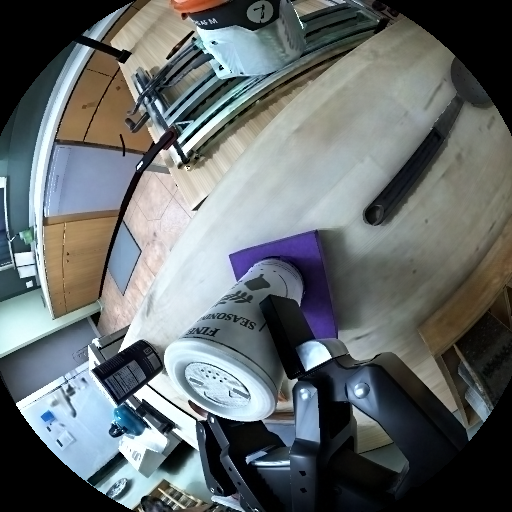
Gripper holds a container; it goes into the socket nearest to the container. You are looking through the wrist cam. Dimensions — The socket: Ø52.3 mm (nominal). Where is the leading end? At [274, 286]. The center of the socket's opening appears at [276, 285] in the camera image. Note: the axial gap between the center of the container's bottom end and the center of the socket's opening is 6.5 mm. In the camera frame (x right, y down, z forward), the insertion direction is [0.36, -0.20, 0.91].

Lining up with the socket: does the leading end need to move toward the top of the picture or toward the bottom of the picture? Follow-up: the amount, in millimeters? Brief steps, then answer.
Leading end at [274, 286], socket at [276, 285]
Gap along the axis ≈ 6.5 mm
Pushed straight in, it lands at [276, 284]
Its miss has a component of 0.9 px toward the top of the picture
Scale that way ≈ 1.06 px/mm
Offset = 0.9 / 1.06 = 0.8 mm
Answer: Down, 0.8 mm

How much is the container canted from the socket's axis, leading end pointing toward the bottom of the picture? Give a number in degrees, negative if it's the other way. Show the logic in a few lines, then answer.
Leading end at [274, 286]
50 mm back along its center line: [257, 317]
If it were straight, that would be at [251, 313]
The difference has a component of 3.1 px toward the bottom of the picture
At about 1.36 px/mm, that's 3.1 / 1.36 = 2.3 mm
Its rear end leans asin(2.3 / 50) = 3° that way, so its leading end points toward the top of the picture
Answer: -3

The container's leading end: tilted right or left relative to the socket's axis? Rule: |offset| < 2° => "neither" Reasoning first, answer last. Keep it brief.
Leading end at [274, 286]
50 mm back along its center line: [257, 317]
If it were straight, that would be at [251, 313]
The difference has a component of 5.7 px right
At about 1.51 px/mm, that's 5.7 / 1.51 = 3.8 mm
Its rear end leans asin(3.8 / 50) = 4° that way, so its leading end points left
Answer: Left

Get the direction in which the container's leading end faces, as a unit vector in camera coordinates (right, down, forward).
[0.29, -0.25, 0.92]

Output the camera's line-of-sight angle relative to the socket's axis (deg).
25°

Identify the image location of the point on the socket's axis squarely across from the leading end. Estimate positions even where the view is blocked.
[274, 287]
